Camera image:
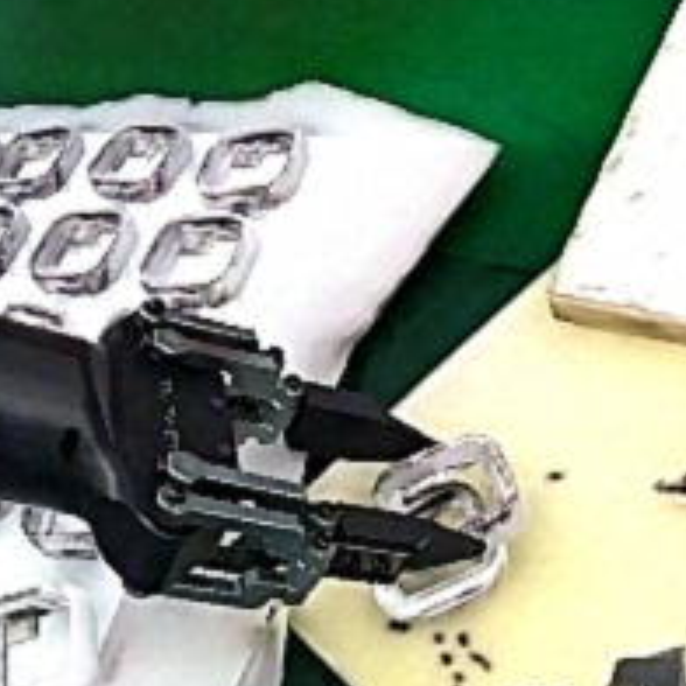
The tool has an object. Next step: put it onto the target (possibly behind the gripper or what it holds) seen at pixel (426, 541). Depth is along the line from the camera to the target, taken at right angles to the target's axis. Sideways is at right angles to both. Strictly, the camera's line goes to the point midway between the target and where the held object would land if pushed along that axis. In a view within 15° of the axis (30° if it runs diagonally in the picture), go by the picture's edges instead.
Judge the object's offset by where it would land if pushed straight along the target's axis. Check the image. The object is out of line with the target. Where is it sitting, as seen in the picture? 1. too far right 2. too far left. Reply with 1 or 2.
1

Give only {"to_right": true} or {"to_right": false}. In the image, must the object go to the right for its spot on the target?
{"to_right": false}

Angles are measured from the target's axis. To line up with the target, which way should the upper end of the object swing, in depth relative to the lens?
Toward the lens

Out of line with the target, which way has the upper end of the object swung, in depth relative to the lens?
Away from the lens
